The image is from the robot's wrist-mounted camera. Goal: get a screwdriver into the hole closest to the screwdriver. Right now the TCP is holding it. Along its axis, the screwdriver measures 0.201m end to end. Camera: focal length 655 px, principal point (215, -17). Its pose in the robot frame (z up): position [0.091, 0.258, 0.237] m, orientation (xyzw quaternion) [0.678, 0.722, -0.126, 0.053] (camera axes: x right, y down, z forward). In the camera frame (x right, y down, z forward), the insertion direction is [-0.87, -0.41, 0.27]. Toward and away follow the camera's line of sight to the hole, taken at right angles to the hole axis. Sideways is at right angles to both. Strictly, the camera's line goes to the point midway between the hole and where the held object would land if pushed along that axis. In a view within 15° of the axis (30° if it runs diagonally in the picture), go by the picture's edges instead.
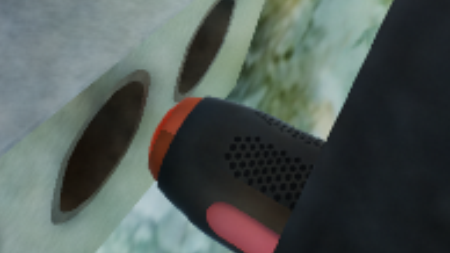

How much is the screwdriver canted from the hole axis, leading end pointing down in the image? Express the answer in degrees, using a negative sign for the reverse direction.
-1
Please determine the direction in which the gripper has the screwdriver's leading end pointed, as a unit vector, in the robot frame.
[-0.38, -0.93, -0.01]
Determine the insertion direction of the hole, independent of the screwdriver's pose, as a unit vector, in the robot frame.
[-0.37, -0.93, 0.00]
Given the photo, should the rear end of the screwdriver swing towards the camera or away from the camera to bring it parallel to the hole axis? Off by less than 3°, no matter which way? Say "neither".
neither
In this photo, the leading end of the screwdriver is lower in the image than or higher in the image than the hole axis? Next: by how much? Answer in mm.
Higher, 8.9 mm
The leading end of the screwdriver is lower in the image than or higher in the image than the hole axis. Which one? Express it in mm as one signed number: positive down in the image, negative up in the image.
-8.9
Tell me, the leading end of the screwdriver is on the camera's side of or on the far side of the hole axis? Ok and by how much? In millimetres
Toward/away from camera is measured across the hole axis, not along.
Far side, 13.6 mm
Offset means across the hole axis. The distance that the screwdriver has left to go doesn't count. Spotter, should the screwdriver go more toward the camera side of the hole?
Yes
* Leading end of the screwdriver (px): (160, 128)
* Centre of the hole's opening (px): (104, 145)
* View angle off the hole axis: 72°
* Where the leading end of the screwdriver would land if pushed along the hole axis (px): (141, 117)
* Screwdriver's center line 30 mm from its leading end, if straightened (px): (278, 193)
